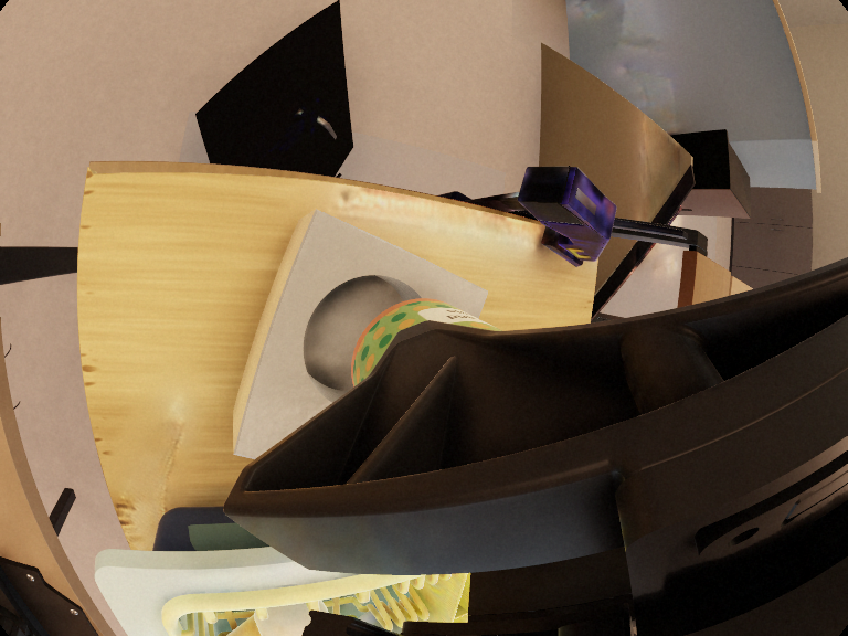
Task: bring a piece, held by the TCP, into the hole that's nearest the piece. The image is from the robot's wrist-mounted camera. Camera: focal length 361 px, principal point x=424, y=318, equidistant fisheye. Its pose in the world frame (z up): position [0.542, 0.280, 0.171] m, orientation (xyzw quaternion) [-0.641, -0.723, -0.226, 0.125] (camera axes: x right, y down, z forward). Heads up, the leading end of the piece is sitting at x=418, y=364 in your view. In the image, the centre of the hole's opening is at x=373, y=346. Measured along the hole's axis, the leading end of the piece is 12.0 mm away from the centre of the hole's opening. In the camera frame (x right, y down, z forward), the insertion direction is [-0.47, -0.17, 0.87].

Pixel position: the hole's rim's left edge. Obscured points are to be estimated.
x=303, y=354
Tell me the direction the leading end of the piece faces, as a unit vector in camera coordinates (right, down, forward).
[-0.35, -0.26, 0.90]
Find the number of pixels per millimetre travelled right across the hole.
2.1
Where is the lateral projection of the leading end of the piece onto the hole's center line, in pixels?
x=383, y=352
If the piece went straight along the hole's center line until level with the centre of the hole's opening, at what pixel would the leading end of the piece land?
x=406, y=357
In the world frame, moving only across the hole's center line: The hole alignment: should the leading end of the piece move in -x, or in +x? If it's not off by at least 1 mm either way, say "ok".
-x
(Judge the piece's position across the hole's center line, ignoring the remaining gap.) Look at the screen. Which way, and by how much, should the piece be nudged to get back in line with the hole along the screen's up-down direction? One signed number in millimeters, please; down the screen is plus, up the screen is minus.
-7.7 mm
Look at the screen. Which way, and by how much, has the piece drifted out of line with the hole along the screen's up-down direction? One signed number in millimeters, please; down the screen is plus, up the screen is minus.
+7.7 mm
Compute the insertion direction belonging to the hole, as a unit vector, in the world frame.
[0.00, 0.00, -1.00]
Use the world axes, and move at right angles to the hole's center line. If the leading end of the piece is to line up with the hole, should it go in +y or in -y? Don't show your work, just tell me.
-y
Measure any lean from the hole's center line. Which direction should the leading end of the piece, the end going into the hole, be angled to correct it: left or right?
left
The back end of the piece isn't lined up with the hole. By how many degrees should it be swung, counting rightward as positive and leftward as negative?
+7°
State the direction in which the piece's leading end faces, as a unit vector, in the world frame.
[-0.11, 0.11, -0.99]
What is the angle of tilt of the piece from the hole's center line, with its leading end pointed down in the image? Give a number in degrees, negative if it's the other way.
-5
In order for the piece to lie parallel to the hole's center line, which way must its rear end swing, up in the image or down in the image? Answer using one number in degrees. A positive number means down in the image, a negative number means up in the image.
-5
